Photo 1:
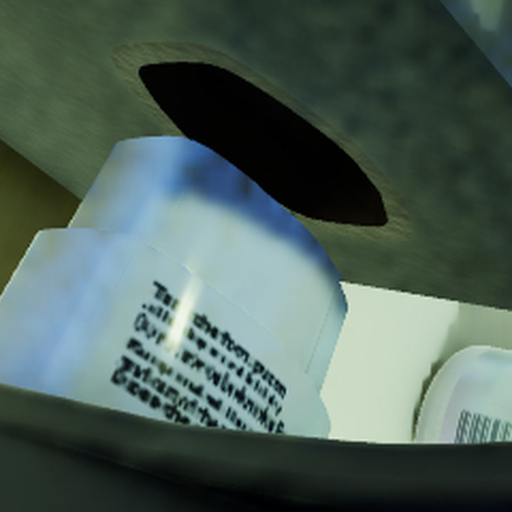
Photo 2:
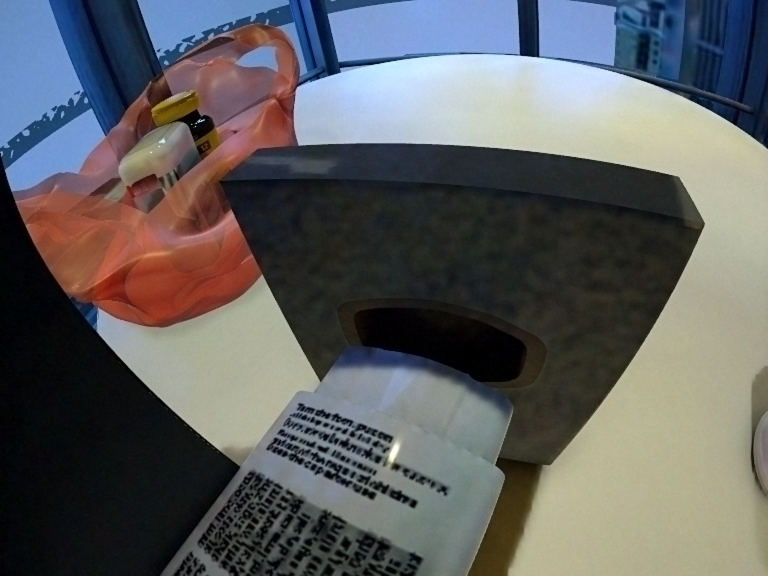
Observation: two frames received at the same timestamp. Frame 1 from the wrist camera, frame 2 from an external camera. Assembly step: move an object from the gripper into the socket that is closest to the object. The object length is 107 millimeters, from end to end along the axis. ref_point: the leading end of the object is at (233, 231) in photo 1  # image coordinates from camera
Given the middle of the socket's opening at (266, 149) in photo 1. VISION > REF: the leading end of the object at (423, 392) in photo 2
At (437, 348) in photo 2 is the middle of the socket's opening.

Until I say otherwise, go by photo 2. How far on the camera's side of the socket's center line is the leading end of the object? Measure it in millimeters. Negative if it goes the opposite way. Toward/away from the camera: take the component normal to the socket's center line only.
0
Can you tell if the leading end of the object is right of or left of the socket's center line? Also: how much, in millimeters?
0 mm
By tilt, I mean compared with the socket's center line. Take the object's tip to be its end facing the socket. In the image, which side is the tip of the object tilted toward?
Right
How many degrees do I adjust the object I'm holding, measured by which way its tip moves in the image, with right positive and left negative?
-8°
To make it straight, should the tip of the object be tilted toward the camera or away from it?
The tip should be tilted 5° toward the camera.
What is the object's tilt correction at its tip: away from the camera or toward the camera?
The tip needs 5° toward the camera.
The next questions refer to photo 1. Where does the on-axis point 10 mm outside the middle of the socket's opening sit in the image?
(238, 214)
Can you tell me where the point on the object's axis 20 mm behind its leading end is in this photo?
(172, 371)
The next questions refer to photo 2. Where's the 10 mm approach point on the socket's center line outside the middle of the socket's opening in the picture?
(426, 383)
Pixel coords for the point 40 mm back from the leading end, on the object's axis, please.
(331, 556)
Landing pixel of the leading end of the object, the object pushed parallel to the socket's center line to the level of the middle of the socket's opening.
(438, 347)
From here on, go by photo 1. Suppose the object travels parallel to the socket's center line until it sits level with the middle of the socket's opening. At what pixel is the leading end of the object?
(267, 150)
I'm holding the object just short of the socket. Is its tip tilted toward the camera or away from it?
Away from the camera.
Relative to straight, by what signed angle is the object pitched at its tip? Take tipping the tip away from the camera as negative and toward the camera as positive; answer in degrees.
-9°
